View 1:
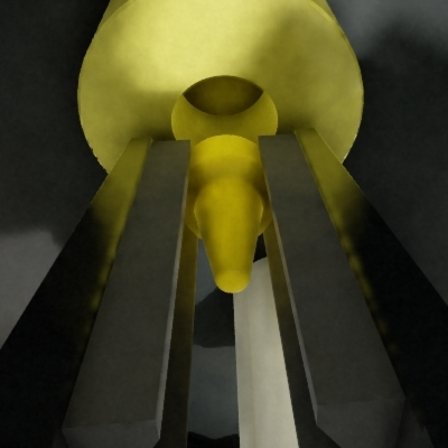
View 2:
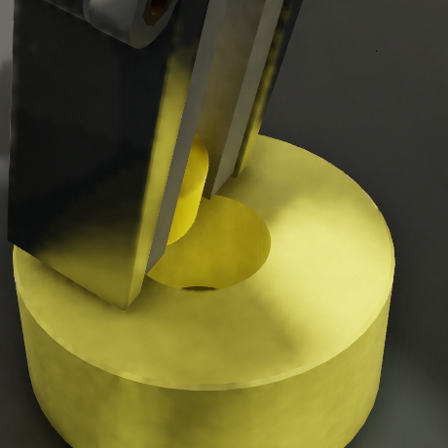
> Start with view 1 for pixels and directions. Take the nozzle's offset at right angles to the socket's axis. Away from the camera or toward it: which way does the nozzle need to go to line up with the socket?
toward
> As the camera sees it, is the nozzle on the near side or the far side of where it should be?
the far side
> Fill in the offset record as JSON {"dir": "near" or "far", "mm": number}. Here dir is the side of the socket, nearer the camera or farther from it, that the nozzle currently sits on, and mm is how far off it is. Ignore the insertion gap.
{"dir": "far", "mm": 11.8}
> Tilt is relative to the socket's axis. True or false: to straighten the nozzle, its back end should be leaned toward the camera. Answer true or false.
false
